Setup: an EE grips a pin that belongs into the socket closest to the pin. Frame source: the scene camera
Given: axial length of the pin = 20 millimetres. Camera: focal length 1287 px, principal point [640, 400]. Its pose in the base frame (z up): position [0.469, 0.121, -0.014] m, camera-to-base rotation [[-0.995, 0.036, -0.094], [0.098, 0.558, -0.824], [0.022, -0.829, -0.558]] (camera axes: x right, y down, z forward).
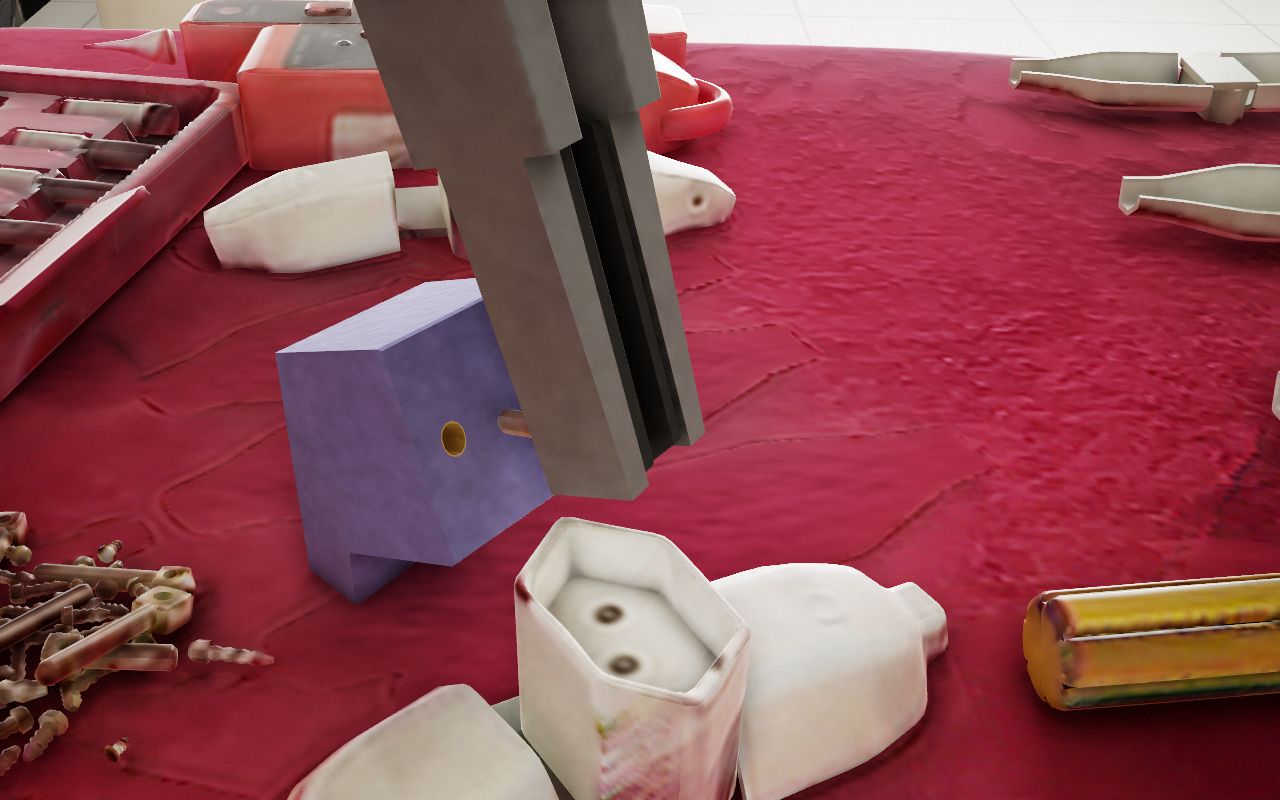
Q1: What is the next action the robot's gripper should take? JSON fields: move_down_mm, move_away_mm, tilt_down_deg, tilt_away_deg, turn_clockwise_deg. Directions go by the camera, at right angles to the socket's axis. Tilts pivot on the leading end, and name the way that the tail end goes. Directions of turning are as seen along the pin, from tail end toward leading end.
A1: {"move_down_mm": 2.8, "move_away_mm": -7.5, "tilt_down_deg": -4, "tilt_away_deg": -2, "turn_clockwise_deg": 0}
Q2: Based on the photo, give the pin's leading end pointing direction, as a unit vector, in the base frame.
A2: [0.71, -0.64, -0.30]
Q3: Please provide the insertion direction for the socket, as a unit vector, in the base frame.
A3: [0.69, -0.61, -0.38]
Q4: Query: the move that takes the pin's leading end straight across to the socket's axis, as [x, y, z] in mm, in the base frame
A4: [5.5, 5.6, 1.0]
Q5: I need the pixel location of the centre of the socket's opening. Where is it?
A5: [453, 438]
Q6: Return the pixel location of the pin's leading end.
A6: [502, 420]
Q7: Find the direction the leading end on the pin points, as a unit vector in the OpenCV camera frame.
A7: [-0.78, -0.08, 0.62]
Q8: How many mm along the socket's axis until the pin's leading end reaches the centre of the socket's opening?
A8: 2.1 mm
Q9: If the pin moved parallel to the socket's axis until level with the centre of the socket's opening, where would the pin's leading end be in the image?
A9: [493, 420]
